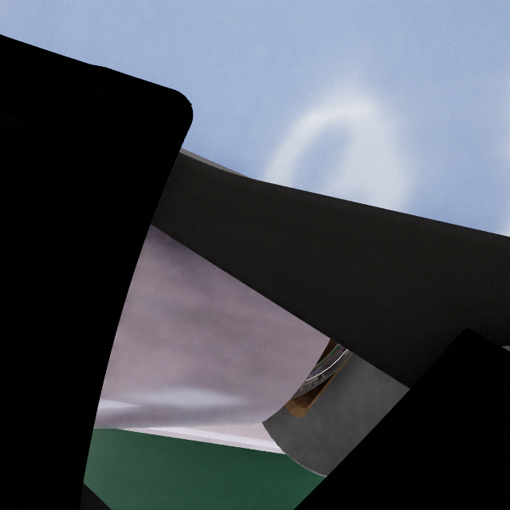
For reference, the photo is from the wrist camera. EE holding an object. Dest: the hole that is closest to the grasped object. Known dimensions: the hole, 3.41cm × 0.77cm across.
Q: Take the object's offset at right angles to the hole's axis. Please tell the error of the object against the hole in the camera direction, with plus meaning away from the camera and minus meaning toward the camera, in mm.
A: -4.1 mm

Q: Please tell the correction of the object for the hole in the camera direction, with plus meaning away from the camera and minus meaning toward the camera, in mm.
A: +4.1 mm

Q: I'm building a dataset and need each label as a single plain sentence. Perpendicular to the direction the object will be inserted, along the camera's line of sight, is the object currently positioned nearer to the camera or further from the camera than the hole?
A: It is positioned nearer to the camera.

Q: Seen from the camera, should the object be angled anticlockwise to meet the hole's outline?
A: No

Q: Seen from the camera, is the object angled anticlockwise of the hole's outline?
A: Yes

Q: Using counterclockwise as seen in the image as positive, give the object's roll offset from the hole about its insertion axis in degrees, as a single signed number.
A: 2.0

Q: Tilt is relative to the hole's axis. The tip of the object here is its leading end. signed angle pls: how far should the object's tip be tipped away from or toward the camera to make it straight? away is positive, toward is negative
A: +4.0°
